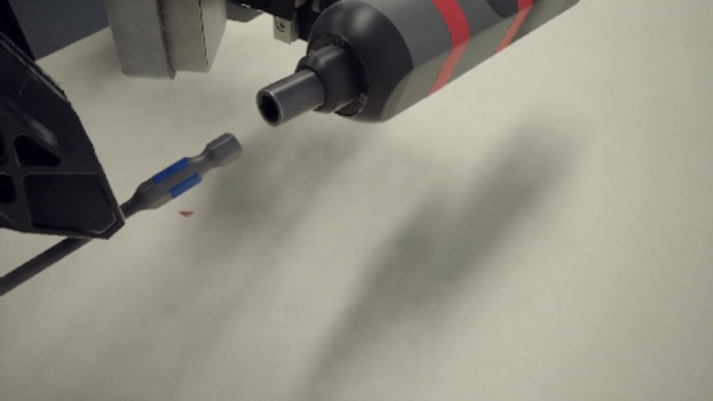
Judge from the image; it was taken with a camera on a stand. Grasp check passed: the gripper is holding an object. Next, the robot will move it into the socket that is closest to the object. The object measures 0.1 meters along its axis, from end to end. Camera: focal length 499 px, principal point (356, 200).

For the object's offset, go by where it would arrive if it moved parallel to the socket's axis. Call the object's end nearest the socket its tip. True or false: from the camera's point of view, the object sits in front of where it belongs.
False
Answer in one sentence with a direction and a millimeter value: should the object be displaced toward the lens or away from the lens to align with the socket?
It should be displaced 9 mm toward the lens.
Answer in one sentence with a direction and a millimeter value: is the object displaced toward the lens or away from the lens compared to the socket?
It is displaced 9 mm away from the lens.
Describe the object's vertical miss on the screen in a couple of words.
Too far down
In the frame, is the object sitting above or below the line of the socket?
Below
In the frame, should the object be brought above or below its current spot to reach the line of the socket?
Above
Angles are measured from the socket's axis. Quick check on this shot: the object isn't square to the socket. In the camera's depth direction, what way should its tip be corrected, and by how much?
Away from the camera, 18.2°
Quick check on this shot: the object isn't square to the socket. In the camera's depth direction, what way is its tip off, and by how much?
Toward the camera, 18.2°
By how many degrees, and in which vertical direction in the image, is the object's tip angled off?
4.6° up
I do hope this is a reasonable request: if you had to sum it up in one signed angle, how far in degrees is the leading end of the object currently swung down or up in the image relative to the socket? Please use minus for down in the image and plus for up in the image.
+4.6°
